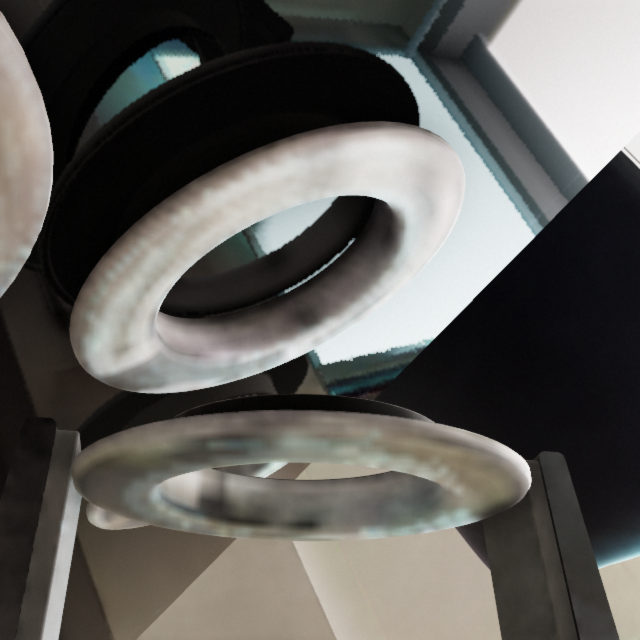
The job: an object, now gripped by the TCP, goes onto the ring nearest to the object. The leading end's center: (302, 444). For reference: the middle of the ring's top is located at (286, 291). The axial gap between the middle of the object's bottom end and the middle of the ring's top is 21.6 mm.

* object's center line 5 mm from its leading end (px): (302, 476)
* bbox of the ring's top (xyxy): [84, 146, 465, 397]
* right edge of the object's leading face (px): (446, 437)
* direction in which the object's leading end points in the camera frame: [0.01, -0.89, 0.45]
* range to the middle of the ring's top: 11.7 cm
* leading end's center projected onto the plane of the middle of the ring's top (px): (246, 328)
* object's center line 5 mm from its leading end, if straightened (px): (317, 473)
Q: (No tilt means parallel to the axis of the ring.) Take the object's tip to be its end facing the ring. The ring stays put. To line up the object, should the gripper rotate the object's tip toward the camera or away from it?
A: Rotate the tip 6.2° toward the camera.
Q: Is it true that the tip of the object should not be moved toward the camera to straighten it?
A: No
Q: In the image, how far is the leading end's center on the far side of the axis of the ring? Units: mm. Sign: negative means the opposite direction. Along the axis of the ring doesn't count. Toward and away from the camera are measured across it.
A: 5.7
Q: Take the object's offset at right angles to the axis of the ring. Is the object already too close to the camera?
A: No
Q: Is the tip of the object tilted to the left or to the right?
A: The tip is tilted to the right.
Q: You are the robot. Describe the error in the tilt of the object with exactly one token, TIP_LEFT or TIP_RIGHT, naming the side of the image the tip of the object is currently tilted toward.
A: TIP_RIGHT
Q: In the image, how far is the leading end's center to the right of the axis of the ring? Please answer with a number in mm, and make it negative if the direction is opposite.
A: -8.5
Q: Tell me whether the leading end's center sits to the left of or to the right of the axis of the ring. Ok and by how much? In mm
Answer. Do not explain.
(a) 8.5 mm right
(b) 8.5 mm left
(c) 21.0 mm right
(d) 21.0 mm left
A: b
